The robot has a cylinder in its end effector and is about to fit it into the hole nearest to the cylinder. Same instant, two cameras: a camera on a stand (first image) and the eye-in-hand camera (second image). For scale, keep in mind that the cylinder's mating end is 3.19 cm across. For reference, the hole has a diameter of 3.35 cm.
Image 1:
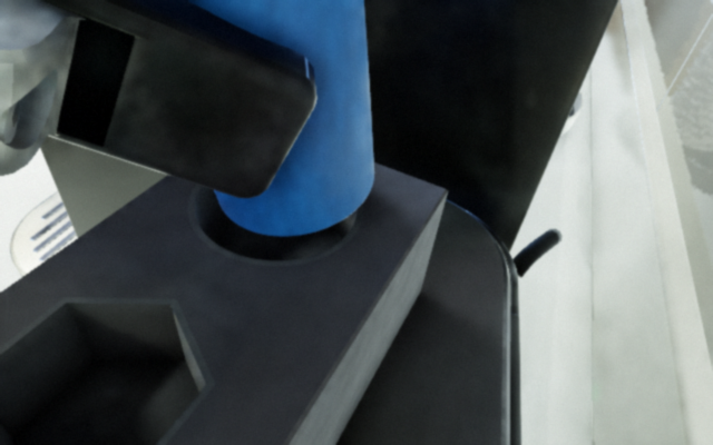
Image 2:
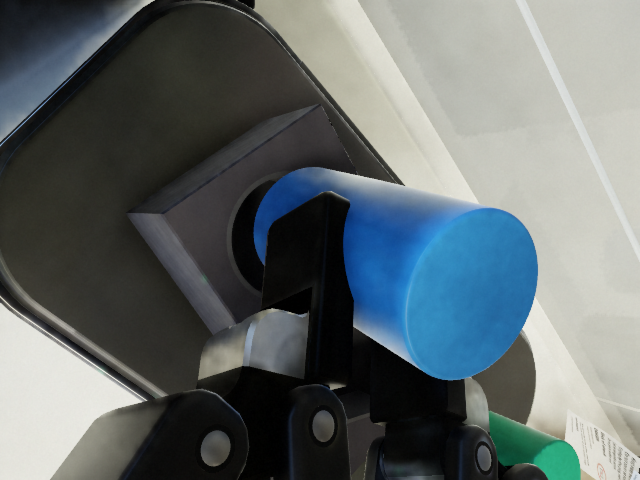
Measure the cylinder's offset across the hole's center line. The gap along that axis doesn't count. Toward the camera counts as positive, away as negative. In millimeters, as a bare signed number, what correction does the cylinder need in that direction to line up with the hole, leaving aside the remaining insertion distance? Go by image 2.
2
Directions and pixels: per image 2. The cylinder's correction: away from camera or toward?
Toward the camera.
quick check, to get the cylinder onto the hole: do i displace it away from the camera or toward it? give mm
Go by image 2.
toward the camera, 2 mm
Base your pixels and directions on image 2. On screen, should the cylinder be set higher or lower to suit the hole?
lower
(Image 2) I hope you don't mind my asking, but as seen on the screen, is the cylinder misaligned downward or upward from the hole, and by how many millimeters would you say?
Upward, 3 mm
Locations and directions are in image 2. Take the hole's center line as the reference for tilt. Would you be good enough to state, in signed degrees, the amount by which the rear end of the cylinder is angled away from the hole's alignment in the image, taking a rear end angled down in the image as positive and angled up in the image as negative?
+11°
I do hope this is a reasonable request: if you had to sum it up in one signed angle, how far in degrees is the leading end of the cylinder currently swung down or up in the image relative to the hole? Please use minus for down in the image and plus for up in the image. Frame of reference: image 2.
+11°
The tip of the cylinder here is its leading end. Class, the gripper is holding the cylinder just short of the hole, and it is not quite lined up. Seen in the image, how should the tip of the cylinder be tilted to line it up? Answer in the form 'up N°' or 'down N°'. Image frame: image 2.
down 11°
